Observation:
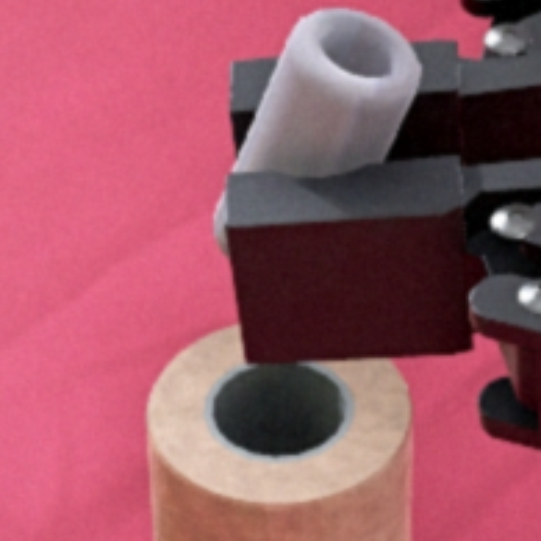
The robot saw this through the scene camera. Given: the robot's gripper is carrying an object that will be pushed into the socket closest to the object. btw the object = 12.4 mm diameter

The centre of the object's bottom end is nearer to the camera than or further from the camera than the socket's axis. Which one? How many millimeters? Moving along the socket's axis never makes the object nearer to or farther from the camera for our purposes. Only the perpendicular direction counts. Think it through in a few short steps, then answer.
Bottom at (272, 245), socket at (279, 409)
Gap along the axis ≈ 24.4 mm
Pushed straight in, it lands at (276, 427)
Its miss has a component of 17.9 px nearer to the camera
Scale that way ≈ 7.07 px/mm
Offset = 17.9 / 7.07 = 2.5 mm
Answer: Nearer, 2.5 mm
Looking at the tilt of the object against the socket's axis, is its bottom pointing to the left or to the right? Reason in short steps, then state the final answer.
Bottom at (272, 245)
20 mm back along its center line: (341, 89)
If it were straight, that would be at (267, 81)
The difference has a component of 73.3 px to the right
At about 11.05 px/mm, that's 73.3 / 11.05 = 6.6 mm
Its upper end leans asin(6.6 / 20) = 19° that way, so its bottom points to the left
Answer: Left
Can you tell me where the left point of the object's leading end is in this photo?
(209, 231)
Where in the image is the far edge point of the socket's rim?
(277, 362)
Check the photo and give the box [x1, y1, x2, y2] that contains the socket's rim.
[212, 363, 345, 456]
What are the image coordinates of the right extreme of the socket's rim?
(346, 406)
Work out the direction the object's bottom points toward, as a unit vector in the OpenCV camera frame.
[-0.26, 0.63, 0.73]
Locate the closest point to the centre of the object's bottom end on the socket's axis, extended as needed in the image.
(274, 227)
